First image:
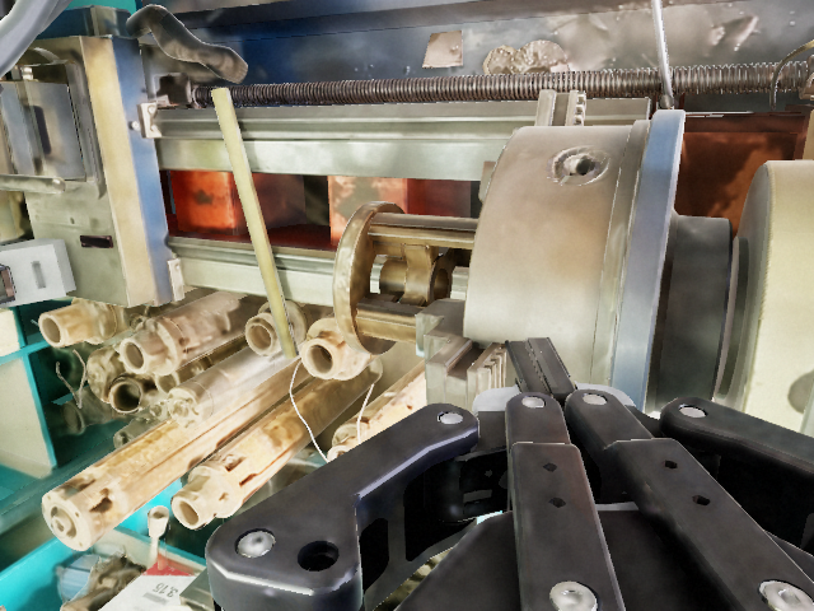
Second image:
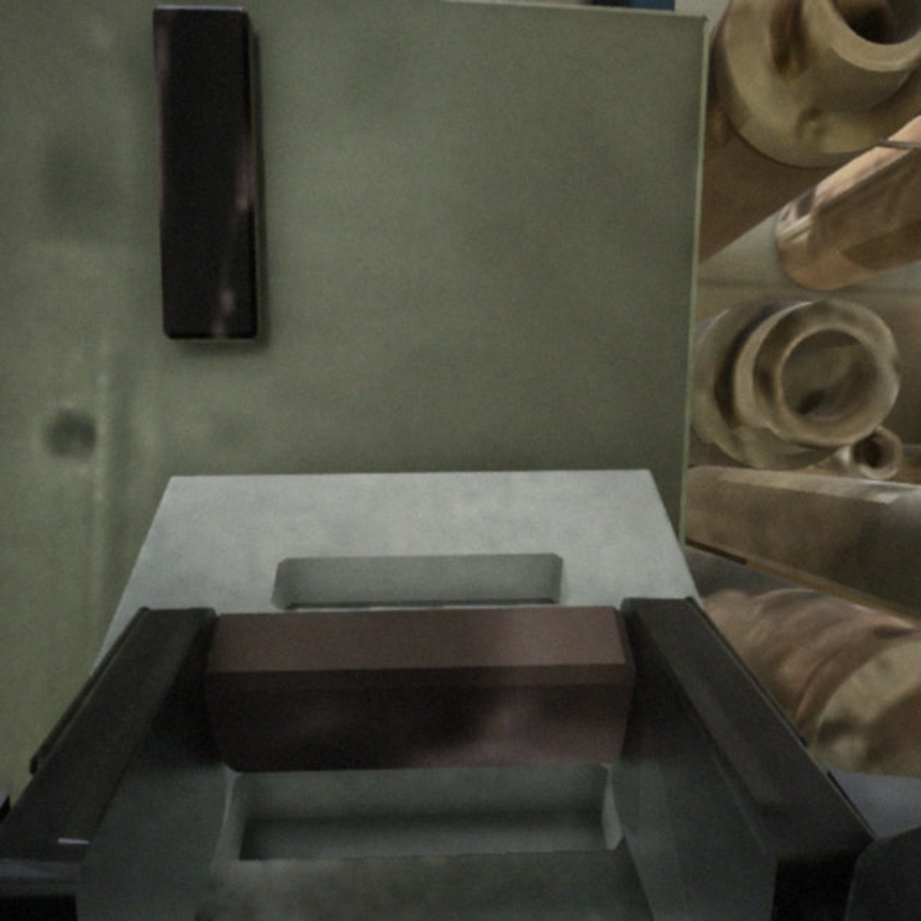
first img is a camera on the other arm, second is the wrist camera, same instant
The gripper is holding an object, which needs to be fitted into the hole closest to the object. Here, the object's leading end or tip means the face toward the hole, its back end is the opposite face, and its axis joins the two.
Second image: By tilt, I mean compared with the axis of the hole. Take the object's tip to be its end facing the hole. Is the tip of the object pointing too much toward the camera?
No
